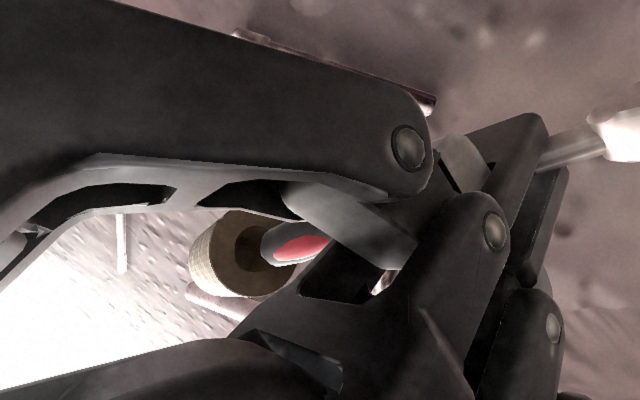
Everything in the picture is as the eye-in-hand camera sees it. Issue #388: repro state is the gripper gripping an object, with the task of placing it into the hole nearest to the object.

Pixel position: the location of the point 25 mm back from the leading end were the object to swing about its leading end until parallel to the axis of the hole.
[291, 243]
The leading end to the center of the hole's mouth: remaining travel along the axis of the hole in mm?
4.6 mm
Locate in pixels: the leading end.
[268, 250]
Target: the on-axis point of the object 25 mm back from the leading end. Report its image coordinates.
[302, 238]
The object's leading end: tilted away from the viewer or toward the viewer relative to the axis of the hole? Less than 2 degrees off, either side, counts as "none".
toward
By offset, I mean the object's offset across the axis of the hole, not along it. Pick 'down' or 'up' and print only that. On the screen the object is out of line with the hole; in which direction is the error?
down
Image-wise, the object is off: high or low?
Low
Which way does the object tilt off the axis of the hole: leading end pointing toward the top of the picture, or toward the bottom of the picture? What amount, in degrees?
1.0 degrees down
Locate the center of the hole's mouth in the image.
[257, 248]
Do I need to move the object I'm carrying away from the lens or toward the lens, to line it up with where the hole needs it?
I need to move it toward the lens.
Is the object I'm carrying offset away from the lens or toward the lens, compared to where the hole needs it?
It's offset away from the lens.
